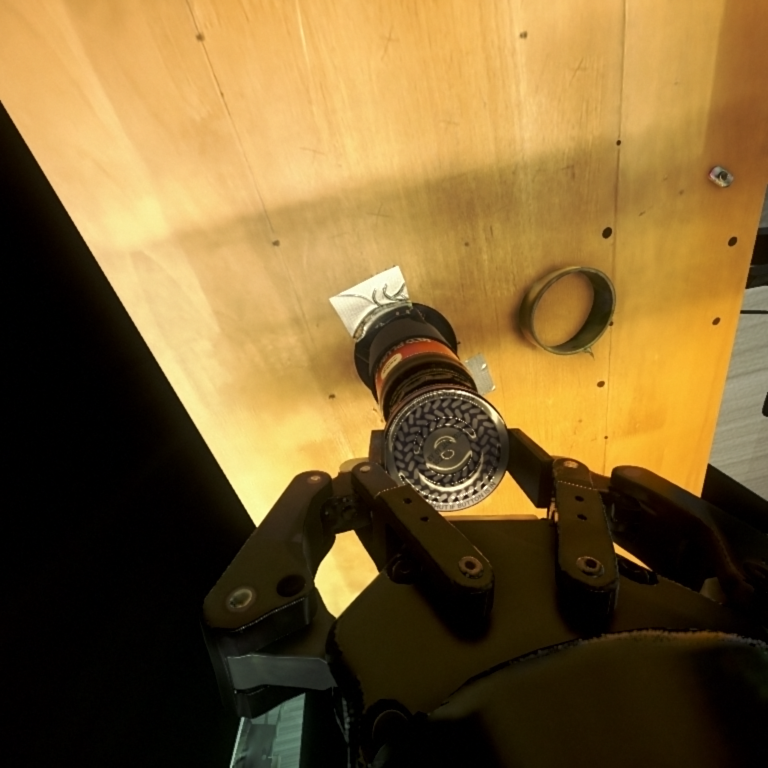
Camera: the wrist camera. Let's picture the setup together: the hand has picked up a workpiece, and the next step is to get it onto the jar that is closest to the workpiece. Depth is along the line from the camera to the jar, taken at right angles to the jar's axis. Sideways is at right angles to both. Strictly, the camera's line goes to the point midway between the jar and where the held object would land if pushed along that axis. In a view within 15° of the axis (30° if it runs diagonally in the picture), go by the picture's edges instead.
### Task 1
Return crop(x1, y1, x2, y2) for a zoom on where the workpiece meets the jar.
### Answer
crop(310, 340, 520, 550)
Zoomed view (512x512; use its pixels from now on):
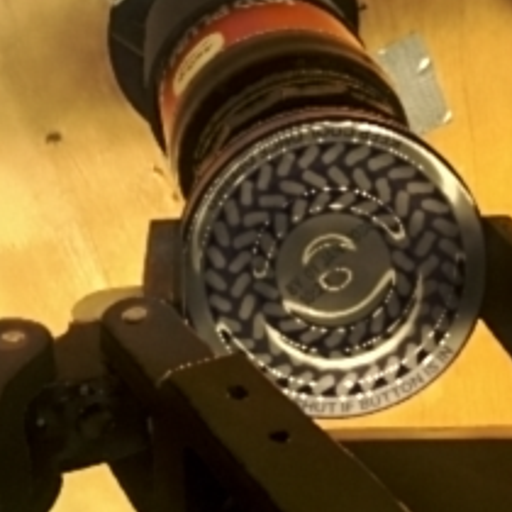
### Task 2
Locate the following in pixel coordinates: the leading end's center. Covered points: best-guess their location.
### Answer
[325, 257]
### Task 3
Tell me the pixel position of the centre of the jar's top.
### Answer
[312, 196]
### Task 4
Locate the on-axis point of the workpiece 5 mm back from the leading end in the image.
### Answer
[330, 265]
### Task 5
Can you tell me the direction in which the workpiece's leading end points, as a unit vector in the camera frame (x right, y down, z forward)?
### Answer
[-0.01, -0.10, 0.99]
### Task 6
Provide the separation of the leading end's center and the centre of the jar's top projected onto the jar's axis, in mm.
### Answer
33.9
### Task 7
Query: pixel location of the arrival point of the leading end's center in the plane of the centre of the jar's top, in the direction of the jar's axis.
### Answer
[291, 182]
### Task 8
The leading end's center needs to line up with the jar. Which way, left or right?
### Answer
Right
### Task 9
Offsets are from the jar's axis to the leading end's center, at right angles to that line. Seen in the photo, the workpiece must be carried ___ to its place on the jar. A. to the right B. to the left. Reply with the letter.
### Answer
A
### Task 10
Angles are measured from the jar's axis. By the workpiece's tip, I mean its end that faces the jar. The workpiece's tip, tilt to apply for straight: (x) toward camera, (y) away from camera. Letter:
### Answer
x
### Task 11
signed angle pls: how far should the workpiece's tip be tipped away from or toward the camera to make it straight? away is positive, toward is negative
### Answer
-17.3°
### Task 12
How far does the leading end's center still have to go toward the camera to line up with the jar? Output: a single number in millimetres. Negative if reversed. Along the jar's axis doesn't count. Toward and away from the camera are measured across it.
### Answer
-6.5
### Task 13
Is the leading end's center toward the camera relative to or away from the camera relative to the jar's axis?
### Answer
Toward
